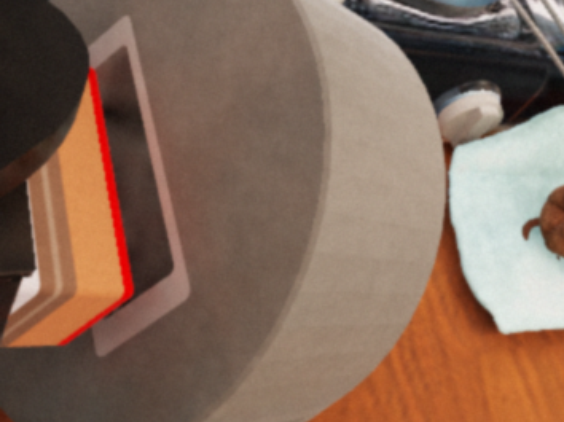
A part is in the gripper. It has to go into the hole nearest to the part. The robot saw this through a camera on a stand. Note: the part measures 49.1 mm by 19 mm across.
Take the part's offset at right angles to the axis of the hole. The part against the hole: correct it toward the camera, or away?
toward the camera
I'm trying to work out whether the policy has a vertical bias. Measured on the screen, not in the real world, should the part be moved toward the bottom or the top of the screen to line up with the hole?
Top
